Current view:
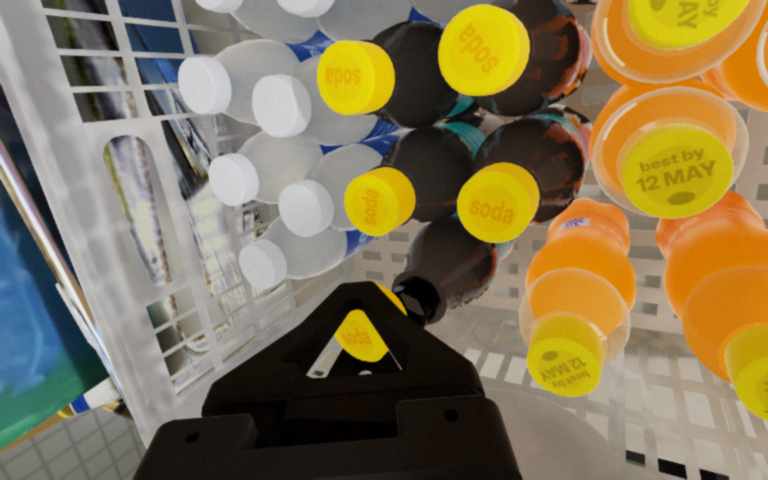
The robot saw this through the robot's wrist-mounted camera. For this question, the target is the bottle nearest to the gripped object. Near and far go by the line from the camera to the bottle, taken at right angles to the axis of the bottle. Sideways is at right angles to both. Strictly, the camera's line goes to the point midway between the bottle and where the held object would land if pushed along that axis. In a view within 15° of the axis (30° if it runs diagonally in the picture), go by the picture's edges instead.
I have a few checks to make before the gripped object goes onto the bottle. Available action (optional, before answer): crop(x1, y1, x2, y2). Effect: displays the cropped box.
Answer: crop(350, 230, 490, 370)
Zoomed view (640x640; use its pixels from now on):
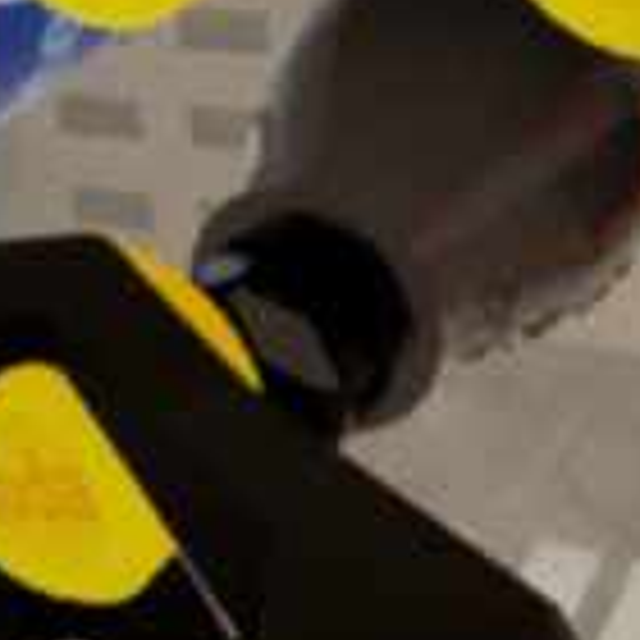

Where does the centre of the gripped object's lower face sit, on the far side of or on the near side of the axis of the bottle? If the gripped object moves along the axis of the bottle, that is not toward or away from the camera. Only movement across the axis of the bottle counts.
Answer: near side

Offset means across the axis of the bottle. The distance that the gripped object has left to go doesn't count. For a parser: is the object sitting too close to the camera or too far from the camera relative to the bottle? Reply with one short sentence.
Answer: It is too close to the camera.

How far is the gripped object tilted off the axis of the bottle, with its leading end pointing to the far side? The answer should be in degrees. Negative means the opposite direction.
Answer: -9.8

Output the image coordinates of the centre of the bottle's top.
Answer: [253, 377]

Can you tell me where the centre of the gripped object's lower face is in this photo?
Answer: [140, 364]

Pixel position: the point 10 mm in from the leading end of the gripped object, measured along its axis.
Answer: [79, 426]

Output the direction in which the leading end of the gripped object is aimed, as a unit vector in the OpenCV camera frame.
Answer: [0.55, -0.44, 0.71]

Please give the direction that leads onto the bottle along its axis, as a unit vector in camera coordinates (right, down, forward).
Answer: [0.47, -0.34, 0.81]

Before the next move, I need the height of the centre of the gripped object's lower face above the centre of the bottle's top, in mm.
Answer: 14

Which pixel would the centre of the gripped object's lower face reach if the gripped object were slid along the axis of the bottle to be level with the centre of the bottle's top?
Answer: [206, 298]

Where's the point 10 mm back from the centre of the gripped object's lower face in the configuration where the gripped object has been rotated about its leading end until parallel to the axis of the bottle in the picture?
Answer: [87, 417]
